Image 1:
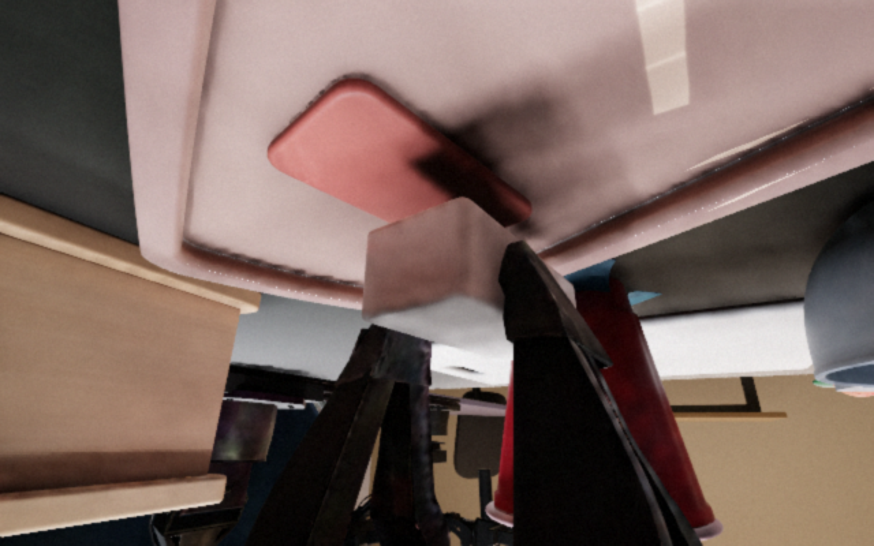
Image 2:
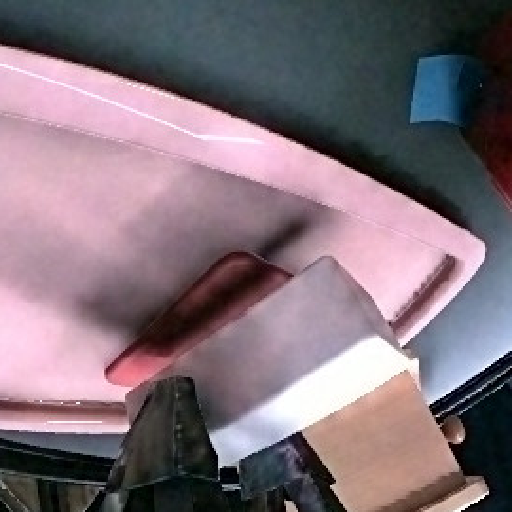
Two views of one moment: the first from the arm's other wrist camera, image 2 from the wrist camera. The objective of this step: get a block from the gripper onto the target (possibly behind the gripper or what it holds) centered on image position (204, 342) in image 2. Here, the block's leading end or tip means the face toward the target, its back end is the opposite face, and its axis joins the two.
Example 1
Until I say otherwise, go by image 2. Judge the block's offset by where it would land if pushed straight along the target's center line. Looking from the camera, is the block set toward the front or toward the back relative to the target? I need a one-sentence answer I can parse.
It is set toward the front.
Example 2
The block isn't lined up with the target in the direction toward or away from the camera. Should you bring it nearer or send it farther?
Farther
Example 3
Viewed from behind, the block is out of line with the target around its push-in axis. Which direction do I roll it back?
Counterclockwise
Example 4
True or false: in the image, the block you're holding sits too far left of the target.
False
